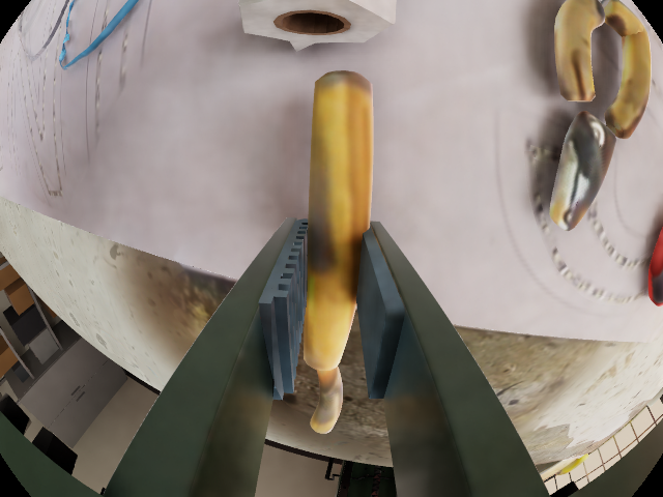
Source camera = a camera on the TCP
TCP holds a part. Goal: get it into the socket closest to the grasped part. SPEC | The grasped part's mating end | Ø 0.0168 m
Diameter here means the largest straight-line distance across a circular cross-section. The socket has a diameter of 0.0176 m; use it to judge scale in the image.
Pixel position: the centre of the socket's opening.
[312, 24]

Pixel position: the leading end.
[344, 75]

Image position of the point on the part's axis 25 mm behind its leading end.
[338, 161]

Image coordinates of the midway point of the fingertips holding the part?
[331, 256]

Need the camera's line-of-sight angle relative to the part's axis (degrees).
73

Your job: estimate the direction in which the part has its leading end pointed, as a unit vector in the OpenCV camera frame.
[0.07, -0.94, -0.34]

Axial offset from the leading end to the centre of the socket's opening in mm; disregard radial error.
15 mm

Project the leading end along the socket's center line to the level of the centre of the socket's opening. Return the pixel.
[348, 27]

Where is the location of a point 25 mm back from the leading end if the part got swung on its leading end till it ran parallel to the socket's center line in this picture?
[338, 160]

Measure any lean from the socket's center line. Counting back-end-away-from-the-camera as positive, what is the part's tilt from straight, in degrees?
-7 degrees
